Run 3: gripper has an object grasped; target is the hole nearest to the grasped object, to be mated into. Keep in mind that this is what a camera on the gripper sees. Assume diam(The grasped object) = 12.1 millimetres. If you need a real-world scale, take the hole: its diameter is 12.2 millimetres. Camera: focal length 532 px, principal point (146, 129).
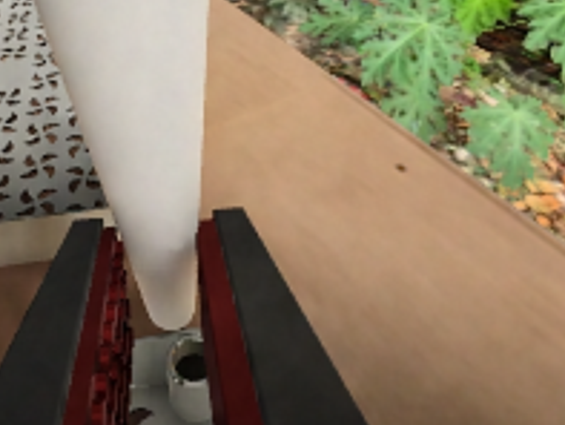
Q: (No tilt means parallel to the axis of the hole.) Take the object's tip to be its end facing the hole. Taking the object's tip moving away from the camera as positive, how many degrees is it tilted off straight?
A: 21°

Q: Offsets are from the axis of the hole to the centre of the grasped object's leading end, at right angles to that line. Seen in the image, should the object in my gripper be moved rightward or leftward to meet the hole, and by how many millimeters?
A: Rightward, 5.3 mm

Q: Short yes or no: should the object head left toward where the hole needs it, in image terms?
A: No
